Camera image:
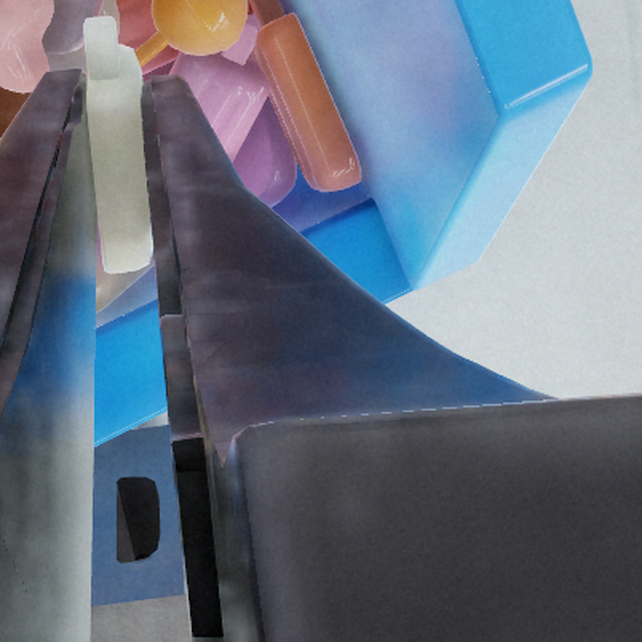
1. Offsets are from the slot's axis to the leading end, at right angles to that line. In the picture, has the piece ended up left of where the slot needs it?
No

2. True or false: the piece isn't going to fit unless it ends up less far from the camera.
False

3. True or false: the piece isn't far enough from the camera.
True

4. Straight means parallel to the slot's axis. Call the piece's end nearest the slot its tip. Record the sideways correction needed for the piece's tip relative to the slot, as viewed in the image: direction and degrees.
Right, 5°
